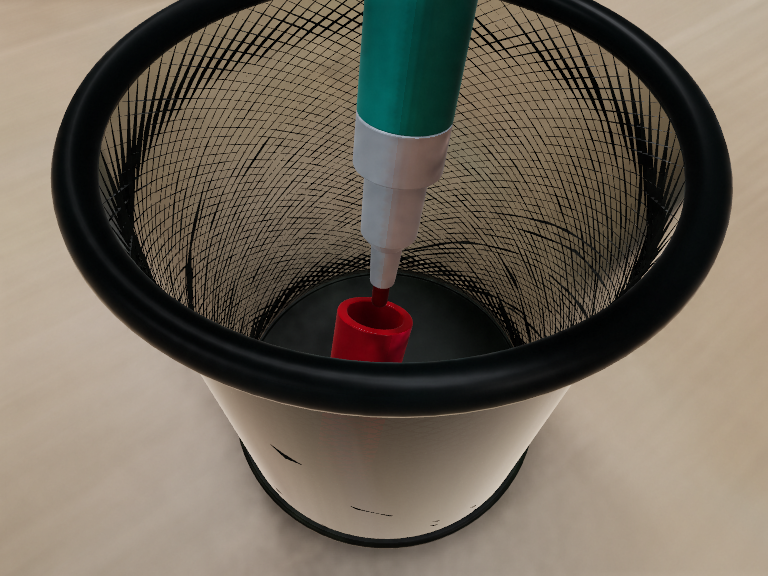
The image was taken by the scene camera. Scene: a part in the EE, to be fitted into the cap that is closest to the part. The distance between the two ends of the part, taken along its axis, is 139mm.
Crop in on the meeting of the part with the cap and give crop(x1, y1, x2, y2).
crop(250, 170, 460, 380)
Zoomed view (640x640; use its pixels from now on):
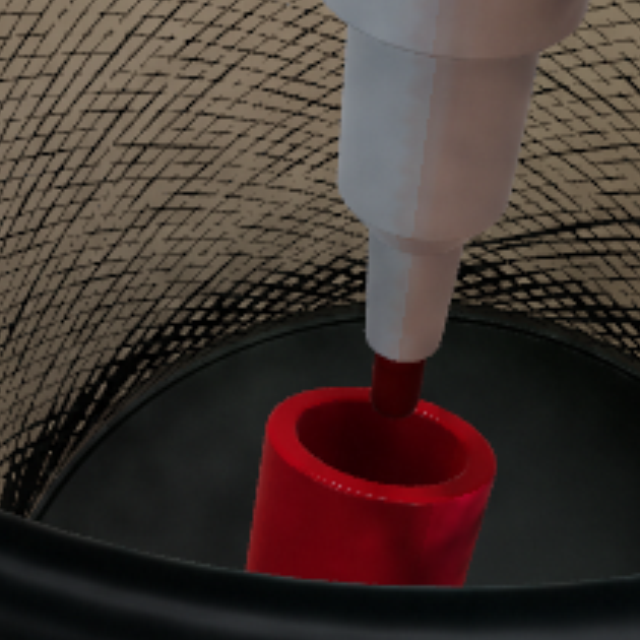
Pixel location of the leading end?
[392, 410]
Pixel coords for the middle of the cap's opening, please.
[383, 439]
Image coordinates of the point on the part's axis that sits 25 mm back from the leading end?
[432, 120]
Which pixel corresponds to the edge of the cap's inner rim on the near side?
[374, 480]
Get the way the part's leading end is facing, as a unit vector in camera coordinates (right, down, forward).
[-0.10, 0.73, 0.67]
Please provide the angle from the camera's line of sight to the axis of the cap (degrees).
62.9 deg
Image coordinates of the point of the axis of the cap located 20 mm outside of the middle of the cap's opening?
[440, 177]
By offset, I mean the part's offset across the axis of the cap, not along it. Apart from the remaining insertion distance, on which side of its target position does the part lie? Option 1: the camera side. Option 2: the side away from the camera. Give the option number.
2
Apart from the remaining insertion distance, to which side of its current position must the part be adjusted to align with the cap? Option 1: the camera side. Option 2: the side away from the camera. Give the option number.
1
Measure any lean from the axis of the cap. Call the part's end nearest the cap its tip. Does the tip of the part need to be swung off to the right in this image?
No.
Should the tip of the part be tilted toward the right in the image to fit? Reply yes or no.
no
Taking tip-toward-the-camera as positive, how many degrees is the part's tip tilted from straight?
-18.3 degrees
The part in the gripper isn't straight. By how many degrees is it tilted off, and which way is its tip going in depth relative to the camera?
18.3°, tip away from the camera
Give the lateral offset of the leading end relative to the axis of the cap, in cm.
0.10 cm
